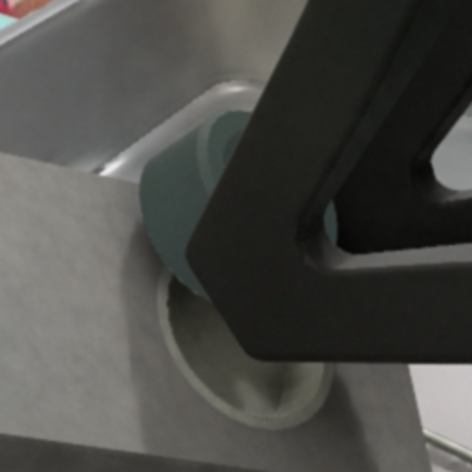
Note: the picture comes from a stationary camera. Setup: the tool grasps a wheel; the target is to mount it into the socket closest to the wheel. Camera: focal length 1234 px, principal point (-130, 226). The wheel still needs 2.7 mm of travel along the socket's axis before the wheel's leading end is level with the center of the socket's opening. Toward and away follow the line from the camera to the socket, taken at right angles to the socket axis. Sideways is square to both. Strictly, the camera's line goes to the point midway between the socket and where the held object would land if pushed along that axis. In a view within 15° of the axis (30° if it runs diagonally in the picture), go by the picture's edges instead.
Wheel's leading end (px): (204, 229)
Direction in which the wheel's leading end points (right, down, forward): [-0.50, 0.44, 0.74]

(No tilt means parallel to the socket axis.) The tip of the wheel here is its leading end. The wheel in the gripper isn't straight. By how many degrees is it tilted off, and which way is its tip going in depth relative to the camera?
8°, tip toward the camera

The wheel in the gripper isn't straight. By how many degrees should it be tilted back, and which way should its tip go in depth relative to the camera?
8°, tip away from the camera
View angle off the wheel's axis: 54 degrees
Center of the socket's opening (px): (247, 328)

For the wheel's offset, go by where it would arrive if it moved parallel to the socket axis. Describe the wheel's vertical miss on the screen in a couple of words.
Too far up

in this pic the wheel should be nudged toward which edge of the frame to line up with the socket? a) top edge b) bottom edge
b
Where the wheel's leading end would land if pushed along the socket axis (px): (190, 239)
